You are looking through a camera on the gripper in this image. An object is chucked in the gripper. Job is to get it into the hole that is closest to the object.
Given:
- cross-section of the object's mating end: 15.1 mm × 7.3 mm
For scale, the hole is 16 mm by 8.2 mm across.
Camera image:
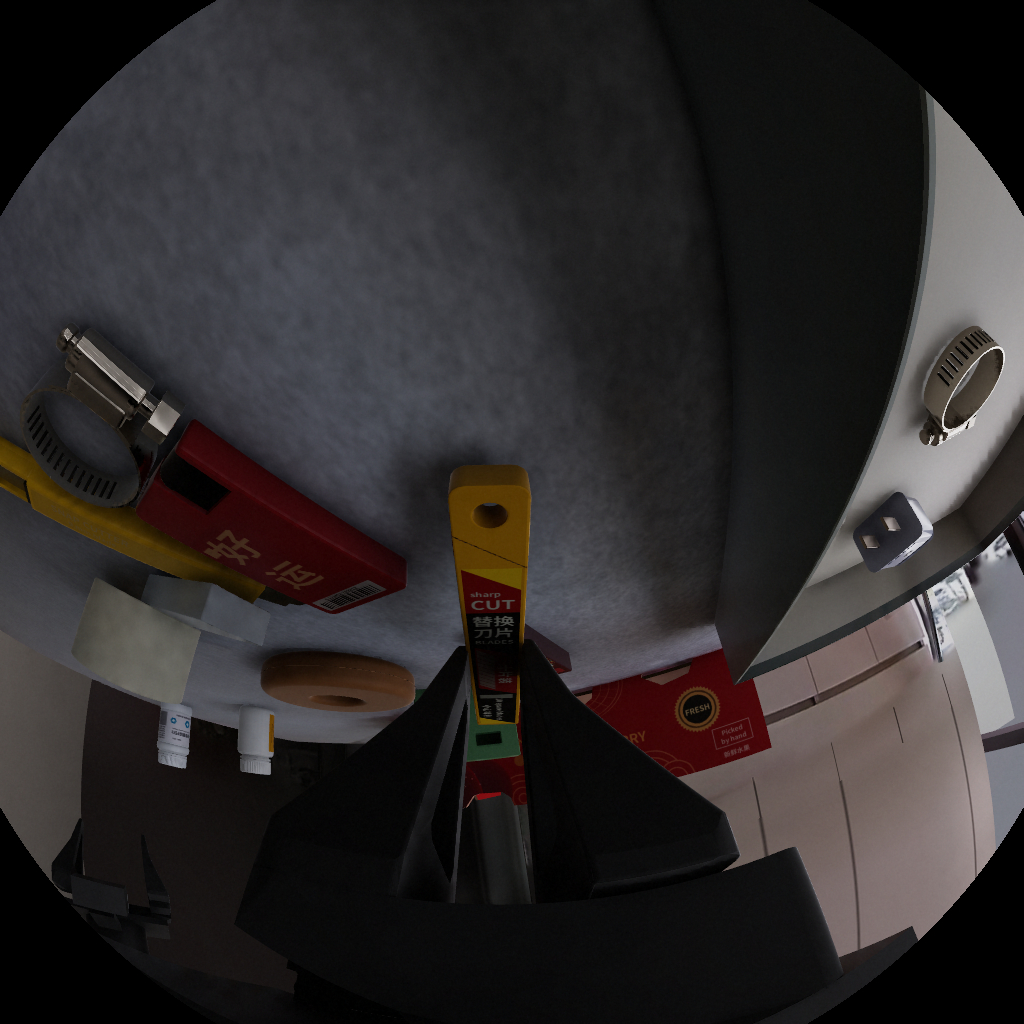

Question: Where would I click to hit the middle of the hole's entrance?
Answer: [488, 738]
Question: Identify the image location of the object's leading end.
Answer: [497, 716]
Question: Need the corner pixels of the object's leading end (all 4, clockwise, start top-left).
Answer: [477, 708], [517, 707], [518, 724], [477, 725]
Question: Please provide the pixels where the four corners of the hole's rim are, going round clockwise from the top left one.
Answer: [475, 733], [500, 730], [502, 743], [476, 745]
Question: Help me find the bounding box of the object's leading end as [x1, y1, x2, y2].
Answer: [477, 707, 518, 725]
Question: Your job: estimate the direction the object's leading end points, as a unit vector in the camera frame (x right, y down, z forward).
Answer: [-0.01, 0.79, 0.62]
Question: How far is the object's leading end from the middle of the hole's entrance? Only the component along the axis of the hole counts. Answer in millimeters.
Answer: Unclear from nearly end-on: roughly 104 to 132 mm. A look from the side would settle it.
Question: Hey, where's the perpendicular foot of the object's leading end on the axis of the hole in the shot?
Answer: [497, 714]
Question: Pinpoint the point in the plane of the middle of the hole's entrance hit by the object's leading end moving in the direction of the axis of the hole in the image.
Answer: [488, 739]
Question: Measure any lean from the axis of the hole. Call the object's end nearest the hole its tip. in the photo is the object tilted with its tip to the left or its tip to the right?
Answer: right
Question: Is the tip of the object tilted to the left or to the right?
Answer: The tip is tilted to the right.
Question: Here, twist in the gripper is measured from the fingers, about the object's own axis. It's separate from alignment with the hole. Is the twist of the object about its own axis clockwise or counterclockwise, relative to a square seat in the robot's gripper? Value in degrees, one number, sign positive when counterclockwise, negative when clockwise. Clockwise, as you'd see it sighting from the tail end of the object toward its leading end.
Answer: 2
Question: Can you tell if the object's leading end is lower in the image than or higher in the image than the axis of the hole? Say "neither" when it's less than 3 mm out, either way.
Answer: neither
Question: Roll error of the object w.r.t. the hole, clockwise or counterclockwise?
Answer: Clockwise
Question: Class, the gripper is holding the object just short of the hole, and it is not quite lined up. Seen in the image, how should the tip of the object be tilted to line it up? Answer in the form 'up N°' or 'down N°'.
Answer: up 15°
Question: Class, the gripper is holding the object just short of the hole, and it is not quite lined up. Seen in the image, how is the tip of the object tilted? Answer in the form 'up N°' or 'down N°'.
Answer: down 15°
